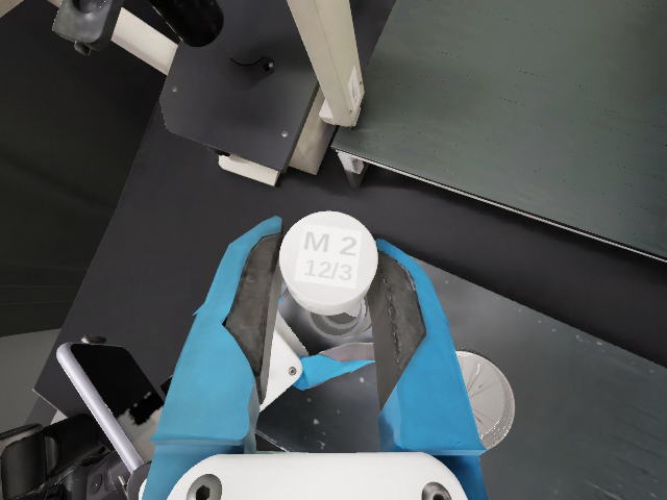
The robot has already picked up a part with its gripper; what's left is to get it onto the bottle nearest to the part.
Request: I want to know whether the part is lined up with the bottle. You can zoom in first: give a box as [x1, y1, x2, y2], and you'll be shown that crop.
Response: [210, 150, 430, 370]
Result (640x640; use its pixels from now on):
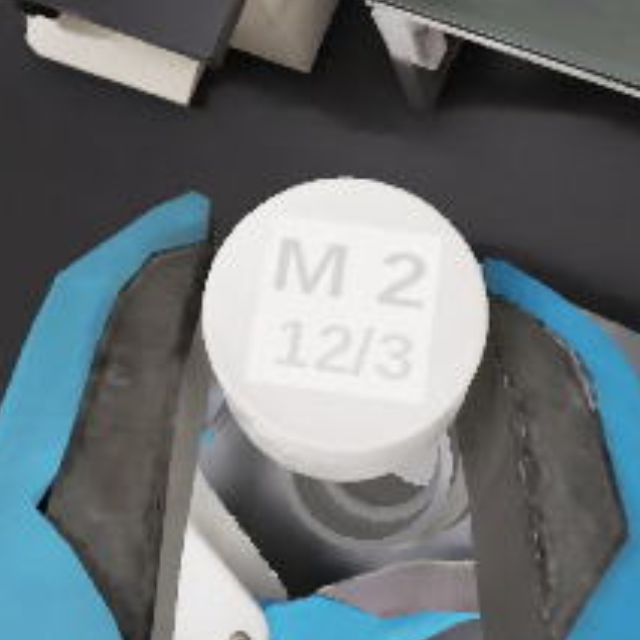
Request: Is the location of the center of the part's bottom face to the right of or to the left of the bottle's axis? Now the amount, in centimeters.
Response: right, 0.20 cm
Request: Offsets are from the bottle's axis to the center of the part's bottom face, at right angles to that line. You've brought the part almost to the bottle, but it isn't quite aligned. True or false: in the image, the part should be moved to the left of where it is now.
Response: True
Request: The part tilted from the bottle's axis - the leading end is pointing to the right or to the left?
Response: left
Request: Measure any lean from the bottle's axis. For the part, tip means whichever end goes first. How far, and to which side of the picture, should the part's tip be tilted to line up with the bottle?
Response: 10° to the right
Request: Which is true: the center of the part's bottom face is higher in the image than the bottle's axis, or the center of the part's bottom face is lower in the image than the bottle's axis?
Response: higher
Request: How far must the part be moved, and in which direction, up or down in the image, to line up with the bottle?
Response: 20.7 mm down
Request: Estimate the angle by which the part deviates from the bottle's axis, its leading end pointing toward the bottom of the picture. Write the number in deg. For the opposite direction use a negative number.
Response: 13
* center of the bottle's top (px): [364, 461]
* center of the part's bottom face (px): [345, 354]
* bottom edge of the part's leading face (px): [345, 481]
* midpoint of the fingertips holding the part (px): [349, 276]
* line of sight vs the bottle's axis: 11 deg
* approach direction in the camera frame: [0.17, 0.09, 0.98]
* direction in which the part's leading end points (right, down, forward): [-0.02, 0.31, 0.95]
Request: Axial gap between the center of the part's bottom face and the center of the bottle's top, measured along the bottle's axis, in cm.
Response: Can't tell exactly from nearly end-on: about 2.00 to 3.90 cm. A side view would settle it.
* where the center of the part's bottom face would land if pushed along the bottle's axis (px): [374, 357]
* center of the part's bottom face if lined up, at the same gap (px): [332, 480]
